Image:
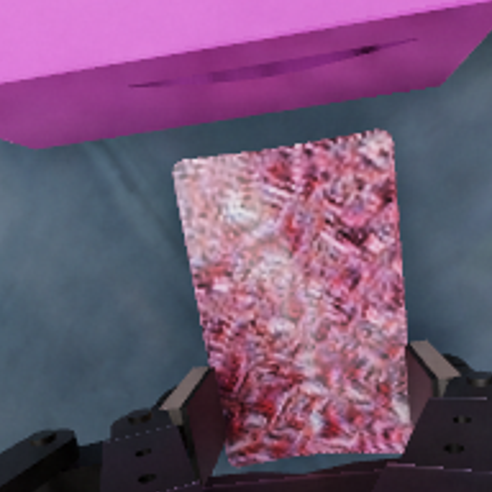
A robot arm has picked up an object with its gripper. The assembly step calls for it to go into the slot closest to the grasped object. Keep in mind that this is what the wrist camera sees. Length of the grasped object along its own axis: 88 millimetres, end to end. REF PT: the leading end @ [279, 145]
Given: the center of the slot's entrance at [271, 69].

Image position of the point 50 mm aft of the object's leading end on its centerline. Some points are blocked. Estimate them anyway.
[304, 336]
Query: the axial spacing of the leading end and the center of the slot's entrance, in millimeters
10.9 mm
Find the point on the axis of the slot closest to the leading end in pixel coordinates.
[278, 127]
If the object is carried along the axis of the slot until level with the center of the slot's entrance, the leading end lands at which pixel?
[273, 98]
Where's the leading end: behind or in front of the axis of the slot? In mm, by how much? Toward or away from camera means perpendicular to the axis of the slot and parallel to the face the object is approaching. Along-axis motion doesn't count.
behind, 21.7 mm
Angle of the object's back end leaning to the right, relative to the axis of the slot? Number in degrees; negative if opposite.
+1
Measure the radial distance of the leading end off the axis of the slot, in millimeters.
21.7 mm
